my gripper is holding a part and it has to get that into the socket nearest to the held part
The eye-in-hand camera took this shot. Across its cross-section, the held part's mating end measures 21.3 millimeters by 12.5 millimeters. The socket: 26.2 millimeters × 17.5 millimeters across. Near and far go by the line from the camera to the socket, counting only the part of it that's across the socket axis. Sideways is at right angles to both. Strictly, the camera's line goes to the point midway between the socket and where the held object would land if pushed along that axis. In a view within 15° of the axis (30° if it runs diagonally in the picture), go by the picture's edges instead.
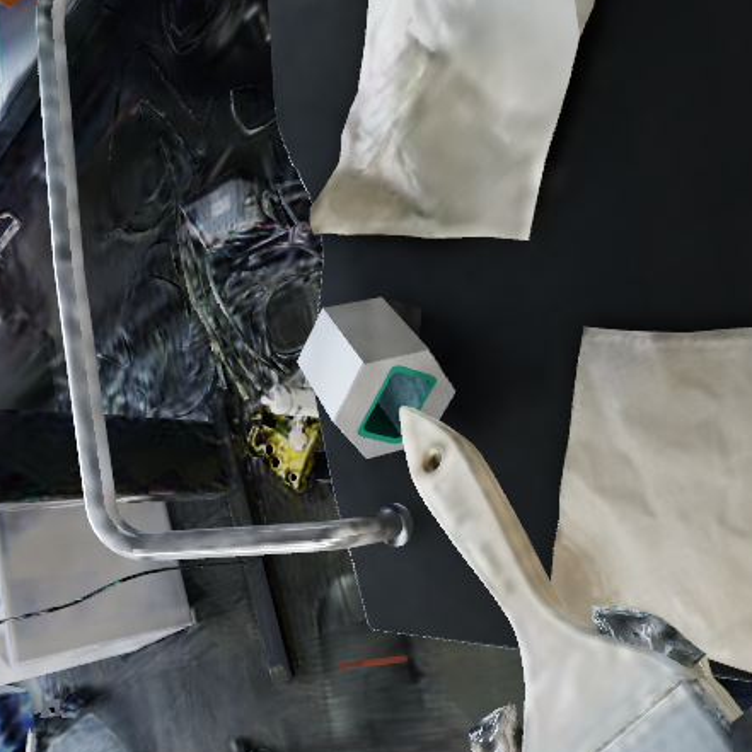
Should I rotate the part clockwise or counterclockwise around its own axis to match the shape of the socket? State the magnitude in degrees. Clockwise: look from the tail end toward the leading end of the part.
10° counterclockwise

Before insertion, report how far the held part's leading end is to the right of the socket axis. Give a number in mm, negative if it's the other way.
3.0

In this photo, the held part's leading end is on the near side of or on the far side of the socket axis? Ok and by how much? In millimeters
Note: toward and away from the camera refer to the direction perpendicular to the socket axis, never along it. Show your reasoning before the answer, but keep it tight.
Leading end at x=412, y=412, socket at x=397, y=406
Gap along the axis ≈ 12.1 mm
Pushed straight in, it lands at x=398, y=394
Its miss has a component of 8.7 px to the near side
Scale that way ≈ 2.08 px/mm
Offset = 8.7 / 2.08 = 4.2 mm
So: 4.2 mm to the near side

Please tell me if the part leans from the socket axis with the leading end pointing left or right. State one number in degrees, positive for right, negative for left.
3
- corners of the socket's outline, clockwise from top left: x=394, y=370, x=432, y=382, x=399, y=439, x=361, y=430
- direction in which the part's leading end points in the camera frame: [-0.38, -0.61, 0.69]
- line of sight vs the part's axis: 43°
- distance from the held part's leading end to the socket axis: 5.2 mm
